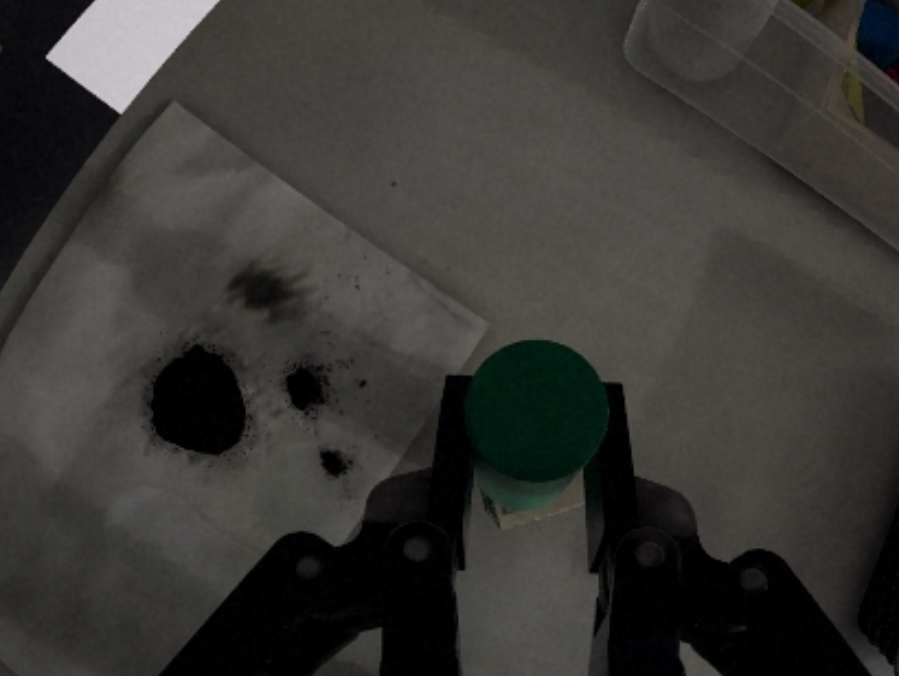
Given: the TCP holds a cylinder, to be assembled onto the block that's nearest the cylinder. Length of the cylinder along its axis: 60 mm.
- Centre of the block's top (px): (536, 469)
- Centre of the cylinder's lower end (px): (523, 460)
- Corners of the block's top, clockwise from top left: (474, 435), (571, 407), (596, 501), (500, 531)
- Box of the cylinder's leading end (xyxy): [473, 412, 572, 510]
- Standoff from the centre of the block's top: 5.4 mm
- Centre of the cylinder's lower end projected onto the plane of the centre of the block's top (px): (519, 458)
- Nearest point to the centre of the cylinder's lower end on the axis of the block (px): (541, 472)
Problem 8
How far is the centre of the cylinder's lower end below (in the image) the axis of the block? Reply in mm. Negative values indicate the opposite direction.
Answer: -3.4
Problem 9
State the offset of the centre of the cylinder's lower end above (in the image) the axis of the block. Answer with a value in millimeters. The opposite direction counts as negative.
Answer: 3.4
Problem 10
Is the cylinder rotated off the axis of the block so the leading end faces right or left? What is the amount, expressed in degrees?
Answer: 9 deg right
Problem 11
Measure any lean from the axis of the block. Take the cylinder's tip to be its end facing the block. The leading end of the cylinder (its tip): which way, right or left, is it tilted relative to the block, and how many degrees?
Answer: Right, 9°
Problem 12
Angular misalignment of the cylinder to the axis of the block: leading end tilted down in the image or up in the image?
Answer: Down
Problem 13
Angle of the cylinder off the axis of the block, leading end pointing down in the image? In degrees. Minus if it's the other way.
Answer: 16
